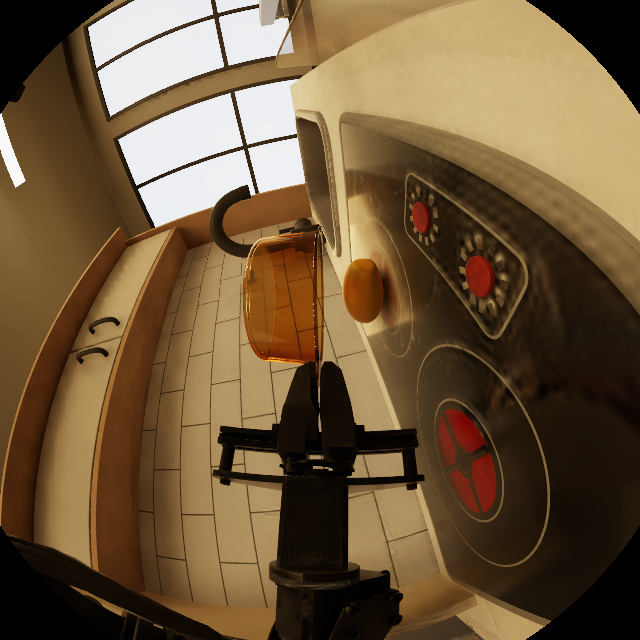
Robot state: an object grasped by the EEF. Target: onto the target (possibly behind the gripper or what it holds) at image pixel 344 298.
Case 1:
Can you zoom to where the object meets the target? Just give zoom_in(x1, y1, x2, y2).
zoom_in(230, 180, 460, 410)
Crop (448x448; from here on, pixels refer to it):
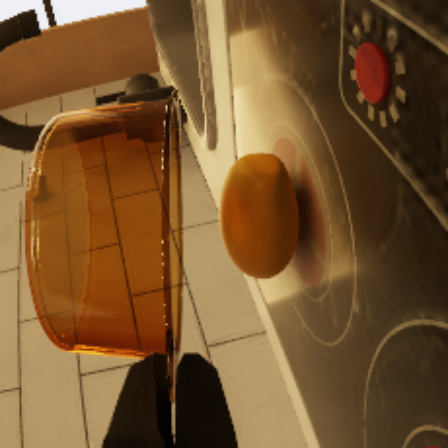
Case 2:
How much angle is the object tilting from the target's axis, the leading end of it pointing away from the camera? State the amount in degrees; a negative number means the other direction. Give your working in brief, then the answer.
If it were straight, the object would be seen about 86° from end-on
It's seen about 93° from end-on
Its back end leans 93 - 86 = 7° away from the camera, so its leading end points toward the camera
So: -7
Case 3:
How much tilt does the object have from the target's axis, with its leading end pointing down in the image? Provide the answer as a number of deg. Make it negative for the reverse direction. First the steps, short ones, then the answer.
Leading end at (177, 230)
30 mm back along its center line: (85, 232)
If it were straight, that would be at (86, 251)
The difference has a component of 19.7 px up in the image
At about 3.1 px/mm, that's 19.7 / 3.1 = 6.4 mm
Its back end leans asin(6.4 / 30) = 12° that way, so its leading end points down in the image
So: +12
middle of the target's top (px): (222, 230)
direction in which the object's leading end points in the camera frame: [1.00, -0.01, -0.05]
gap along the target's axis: 14.2 mm
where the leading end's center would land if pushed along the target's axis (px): (221, 220)
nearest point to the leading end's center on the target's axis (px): (179, 240)
